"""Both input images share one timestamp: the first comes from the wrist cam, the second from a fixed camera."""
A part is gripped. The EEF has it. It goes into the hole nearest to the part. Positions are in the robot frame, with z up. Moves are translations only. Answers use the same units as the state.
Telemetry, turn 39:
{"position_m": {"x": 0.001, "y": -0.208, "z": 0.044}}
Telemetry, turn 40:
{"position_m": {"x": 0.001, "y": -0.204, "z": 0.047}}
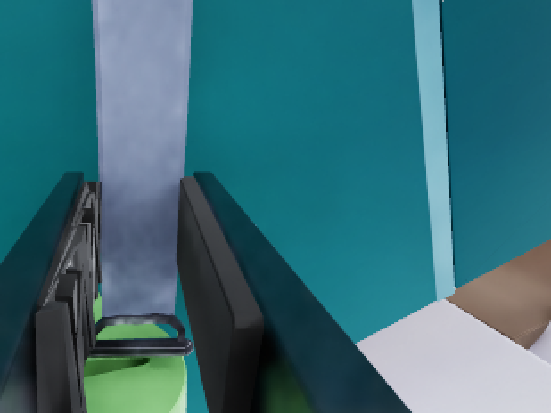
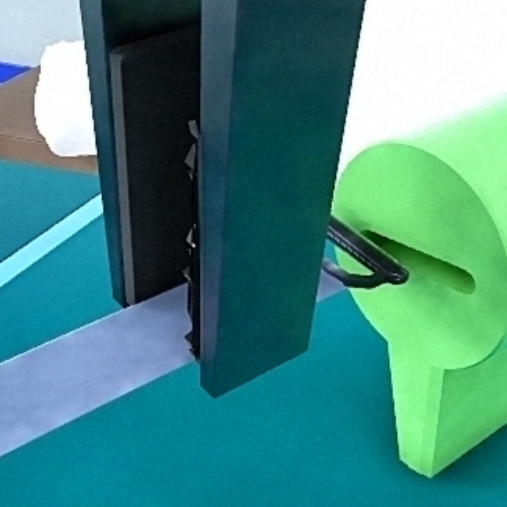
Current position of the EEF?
{"x": 0.001, "y": -0.204, "z": 0.047}
